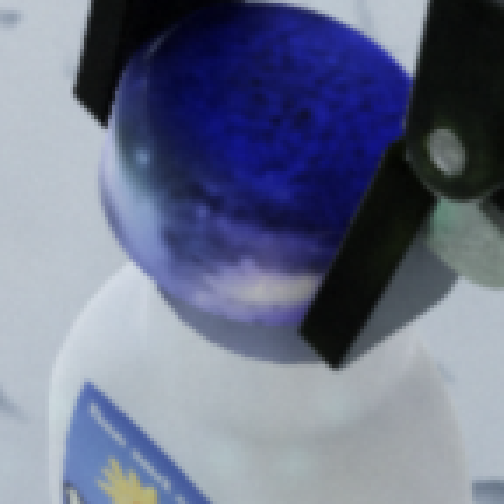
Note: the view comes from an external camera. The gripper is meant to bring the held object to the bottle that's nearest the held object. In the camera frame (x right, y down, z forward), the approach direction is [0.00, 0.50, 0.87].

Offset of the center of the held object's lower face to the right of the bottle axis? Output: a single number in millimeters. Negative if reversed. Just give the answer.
-5.4
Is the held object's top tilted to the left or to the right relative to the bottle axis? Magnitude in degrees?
9° right
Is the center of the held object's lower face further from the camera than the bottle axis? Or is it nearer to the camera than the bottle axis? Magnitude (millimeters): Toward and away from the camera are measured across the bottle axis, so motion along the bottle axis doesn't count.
4.0 mm further
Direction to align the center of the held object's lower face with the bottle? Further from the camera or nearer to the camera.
nearer
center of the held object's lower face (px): (253, 197)
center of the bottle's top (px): (289, 246)
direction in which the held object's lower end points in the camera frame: [-0.16, 0.47, 0.86]
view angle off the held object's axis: 41°
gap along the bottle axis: 4.0 mm
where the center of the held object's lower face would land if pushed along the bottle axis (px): (251, 217)
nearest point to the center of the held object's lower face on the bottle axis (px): (292, 226)
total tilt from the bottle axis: 9°
